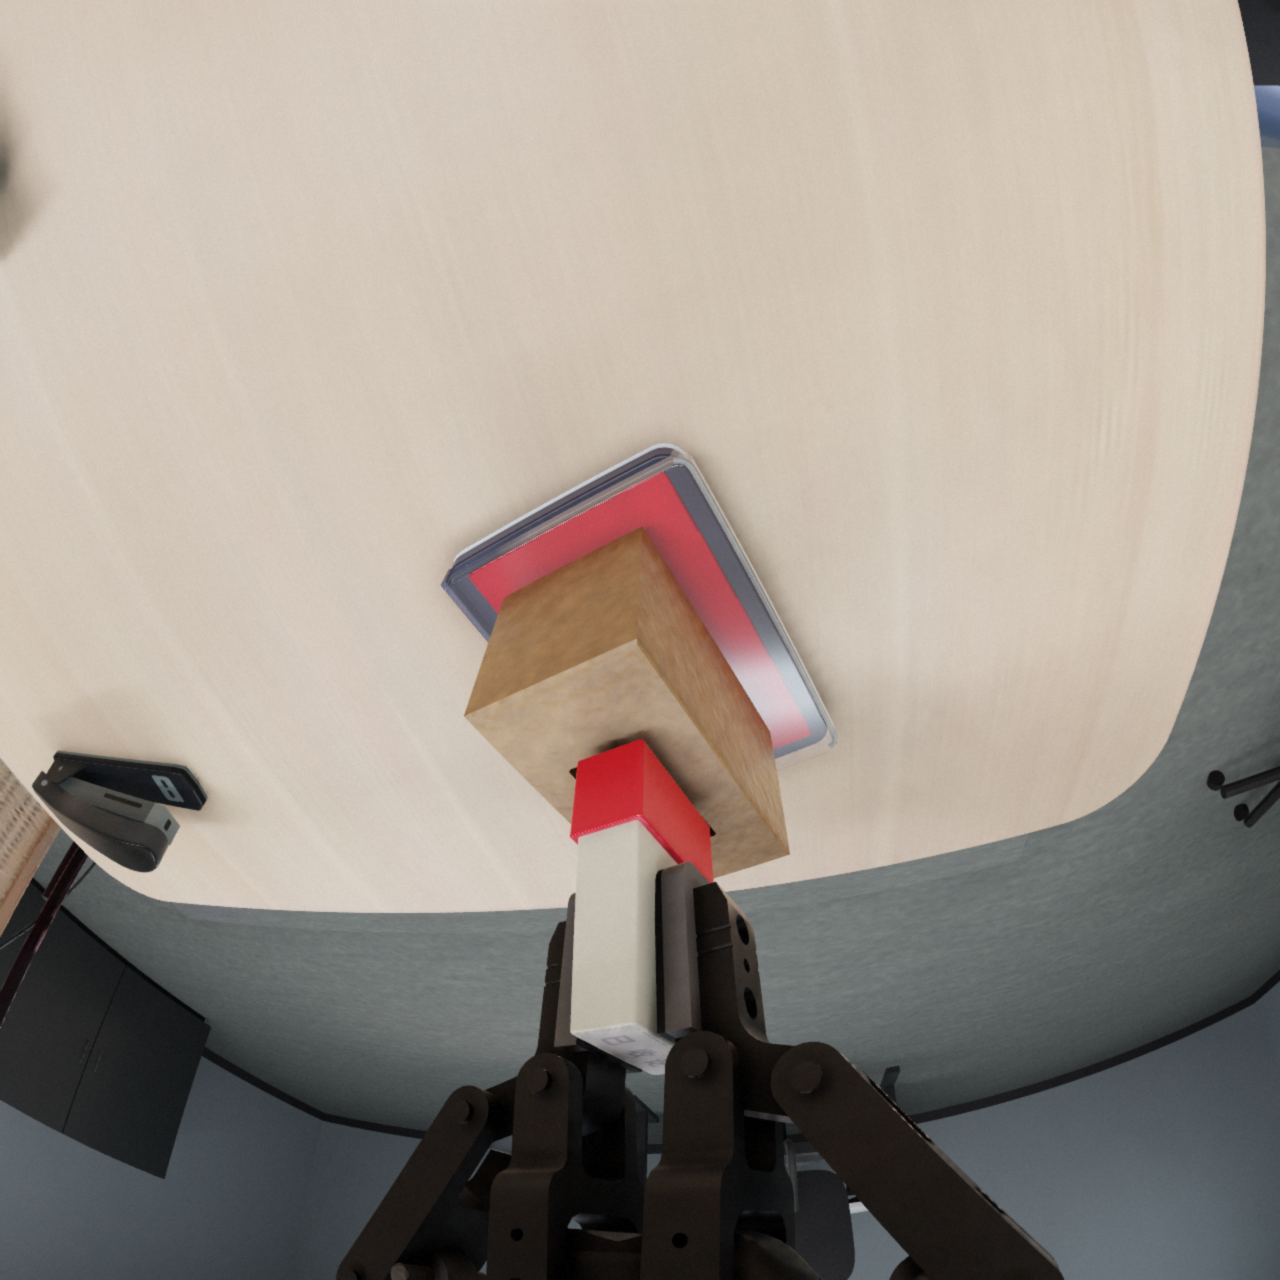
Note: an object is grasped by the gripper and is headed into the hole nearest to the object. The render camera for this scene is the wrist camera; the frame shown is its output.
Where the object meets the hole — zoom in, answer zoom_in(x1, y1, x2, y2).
zoom_in(310, 390, 980, 1060)
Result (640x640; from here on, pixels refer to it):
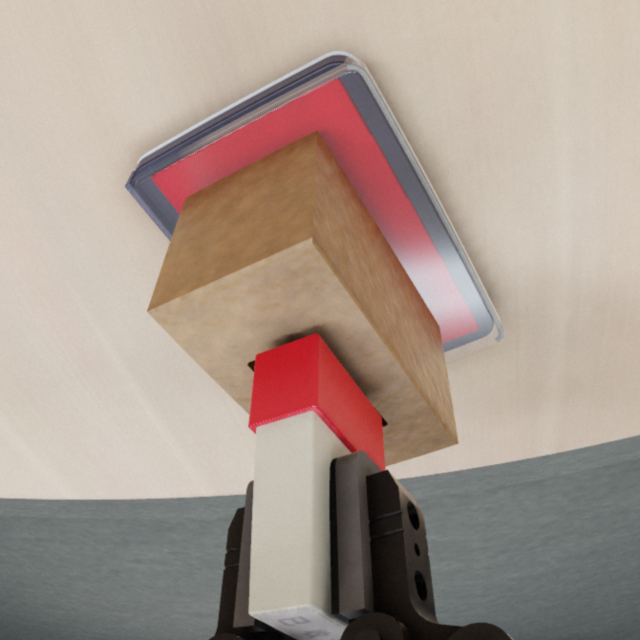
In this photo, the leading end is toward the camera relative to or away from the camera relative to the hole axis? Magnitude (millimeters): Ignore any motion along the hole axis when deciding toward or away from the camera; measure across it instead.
toward, 10.4 mm
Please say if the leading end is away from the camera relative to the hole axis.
no
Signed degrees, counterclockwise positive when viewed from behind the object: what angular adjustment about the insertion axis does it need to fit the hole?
+2
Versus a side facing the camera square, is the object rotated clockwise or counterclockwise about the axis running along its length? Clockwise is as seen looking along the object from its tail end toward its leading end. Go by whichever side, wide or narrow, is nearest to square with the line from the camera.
counterclockwise
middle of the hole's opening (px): (321, 396)
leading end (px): (322, 388)
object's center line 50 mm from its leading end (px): (321, 568)
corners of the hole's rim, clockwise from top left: (245, 363), (316, 336), (388, 424), (324, 445)
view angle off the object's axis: 51°
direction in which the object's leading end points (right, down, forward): [0.01, -0.60, 0.80]
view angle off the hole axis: 51°
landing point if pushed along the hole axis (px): (322, 371)
